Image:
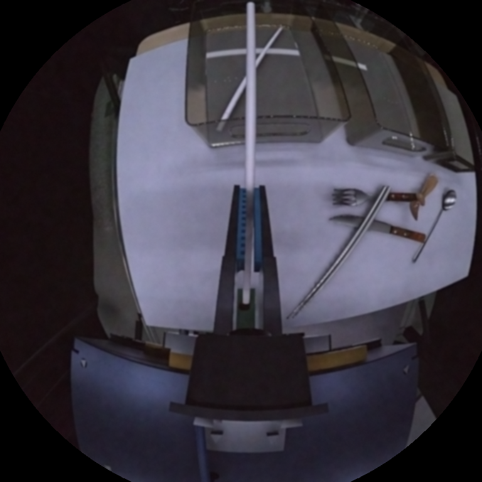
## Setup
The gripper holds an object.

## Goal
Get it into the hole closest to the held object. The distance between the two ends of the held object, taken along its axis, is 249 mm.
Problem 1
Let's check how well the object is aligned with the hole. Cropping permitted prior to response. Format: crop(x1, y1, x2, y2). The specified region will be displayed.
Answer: crop(210, 230, 310, 330)
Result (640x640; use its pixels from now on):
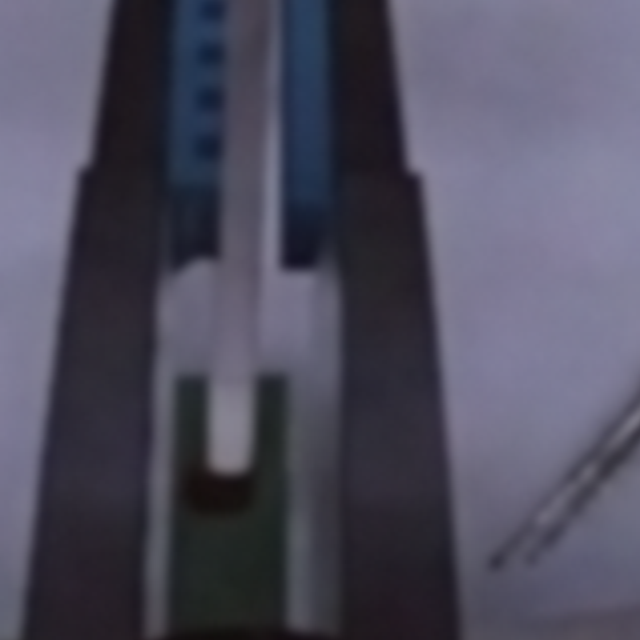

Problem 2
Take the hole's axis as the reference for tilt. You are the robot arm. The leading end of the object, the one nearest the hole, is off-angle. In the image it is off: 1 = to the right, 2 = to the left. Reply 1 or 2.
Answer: 2

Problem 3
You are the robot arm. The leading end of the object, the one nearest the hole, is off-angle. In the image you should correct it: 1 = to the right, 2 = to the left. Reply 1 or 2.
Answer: 1

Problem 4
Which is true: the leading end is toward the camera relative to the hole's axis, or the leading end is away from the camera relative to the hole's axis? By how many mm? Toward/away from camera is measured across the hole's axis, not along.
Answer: away, 4.3 mm

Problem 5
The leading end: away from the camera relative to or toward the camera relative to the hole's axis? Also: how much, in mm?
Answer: away, 4.3 mm

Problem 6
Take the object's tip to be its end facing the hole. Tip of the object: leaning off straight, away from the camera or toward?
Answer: Away

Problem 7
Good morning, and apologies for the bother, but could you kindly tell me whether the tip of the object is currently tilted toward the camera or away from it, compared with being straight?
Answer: Away

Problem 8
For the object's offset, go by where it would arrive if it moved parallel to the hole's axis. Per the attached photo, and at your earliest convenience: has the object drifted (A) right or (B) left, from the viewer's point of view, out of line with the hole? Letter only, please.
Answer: A

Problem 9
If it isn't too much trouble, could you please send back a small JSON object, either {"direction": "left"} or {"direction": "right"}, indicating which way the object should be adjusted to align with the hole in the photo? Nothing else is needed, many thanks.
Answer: {"direction": "left"}
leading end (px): [229, 457]
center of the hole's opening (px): [219, 484]
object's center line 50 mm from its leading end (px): [237, 260]
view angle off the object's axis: 33°
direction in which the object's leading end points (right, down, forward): [0.00, 0.79, 0.62]
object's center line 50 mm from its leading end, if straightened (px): [208, 250]
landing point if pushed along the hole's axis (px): [230, 462]
